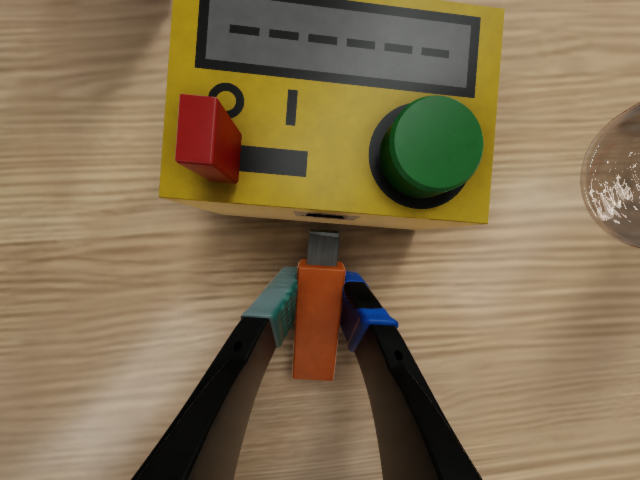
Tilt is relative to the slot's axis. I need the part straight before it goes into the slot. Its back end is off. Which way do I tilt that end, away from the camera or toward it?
Toward the camera.
